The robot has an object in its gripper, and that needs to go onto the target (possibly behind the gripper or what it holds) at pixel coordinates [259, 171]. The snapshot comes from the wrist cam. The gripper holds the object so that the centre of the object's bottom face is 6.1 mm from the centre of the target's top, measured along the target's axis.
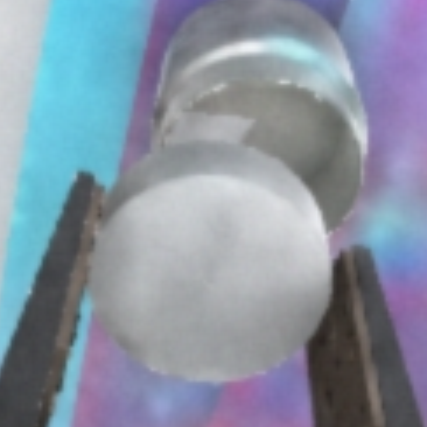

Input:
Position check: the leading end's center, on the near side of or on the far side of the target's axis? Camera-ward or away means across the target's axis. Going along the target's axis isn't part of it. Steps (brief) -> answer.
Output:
Leading end at (208, 240), target at (259, 171)
Gap along the axis ≈ 6.1 mm
Pushed straight on, it lands at (209, 224)
Its miss has a component of 53.8 px to the far side
Scale that way ≈ 3.99 px/mm
Offset = 53.8 / 3.99 = 13.5 mm
=> far side
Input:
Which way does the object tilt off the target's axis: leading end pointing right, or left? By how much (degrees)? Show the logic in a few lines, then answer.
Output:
Leading end at (208, 240)
10 mm back along its center line: (208, 268)
If it were straight, that would be at (207, 268)
The difference has a component of 1.1 px right
At about 4.86 px/mm, that's 1.1 / 4.86 = 0.2 mm
Its back end leans asin(0.2 / 10) = 1° that way, so its leading end points left
=> left, 1°
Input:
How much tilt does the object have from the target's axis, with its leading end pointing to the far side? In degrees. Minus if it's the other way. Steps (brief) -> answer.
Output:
Leading end at (208, 240)
10 mm back along its center line: (208, 268)
If it were straight, that would be at (207, 268)
The difference has a component of 0.5 px to the far side
At about 4.15 px/mm, that's 0.5 / 4.15 = 0.1 mm
Its back end leans asin(0.1 / 10) = 1° that way, so its leading end points to the near side
=> -1
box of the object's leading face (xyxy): [95, 138, 323, 334]
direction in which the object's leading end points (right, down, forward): [0.03, -0.32, 0.95]
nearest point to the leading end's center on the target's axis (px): (260, 185)
